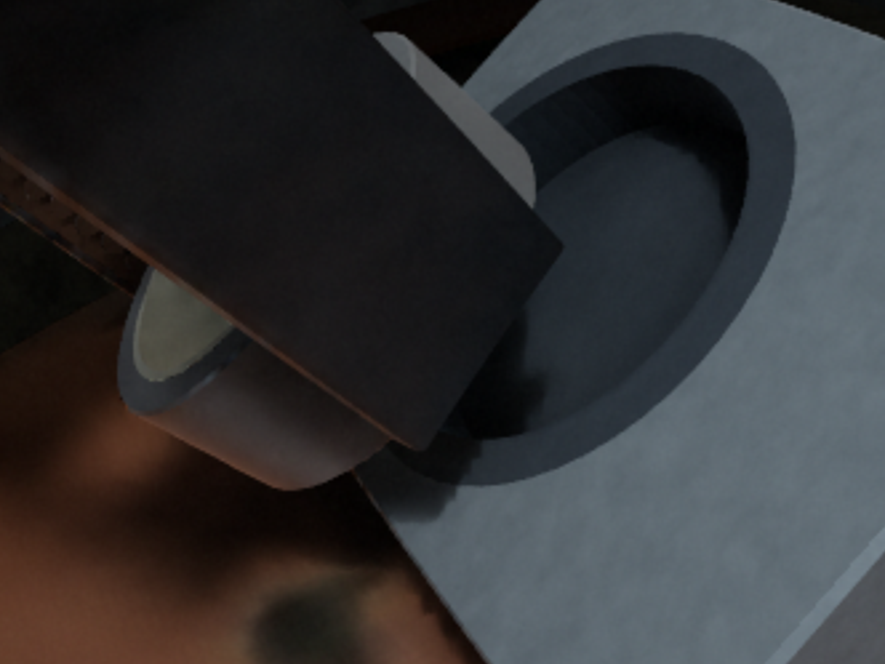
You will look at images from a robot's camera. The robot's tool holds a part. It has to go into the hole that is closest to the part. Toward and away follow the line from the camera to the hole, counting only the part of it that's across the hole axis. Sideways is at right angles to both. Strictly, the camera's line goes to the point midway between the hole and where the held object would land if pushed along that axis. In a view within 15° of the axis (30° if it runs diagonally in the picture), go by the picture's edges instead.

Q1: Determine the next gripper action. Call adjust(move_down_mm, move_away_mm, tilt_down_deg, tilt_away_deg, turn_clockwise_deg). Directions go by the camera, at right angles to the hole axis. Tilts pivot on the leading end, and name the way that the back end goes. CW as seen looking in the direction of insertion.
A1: adjust(-16.4, -9.9, 3, -5, 0)

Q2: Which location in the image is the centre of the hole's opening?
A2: (550, 236)

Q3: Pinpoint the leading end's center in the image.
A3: (373, 299)

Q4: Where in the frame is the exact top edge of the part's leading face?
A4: (508, 136)

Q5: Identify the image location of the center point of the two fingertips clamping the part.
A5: (345, 301)

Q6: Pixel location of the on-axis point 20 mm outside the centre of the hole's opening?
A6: (421, 131)

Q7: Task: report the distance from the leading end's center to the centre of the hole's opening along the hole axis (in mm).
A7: 7.0 mm

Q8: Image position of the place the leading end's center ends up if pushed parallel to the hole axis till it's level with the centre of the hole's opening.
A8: (416, 327)
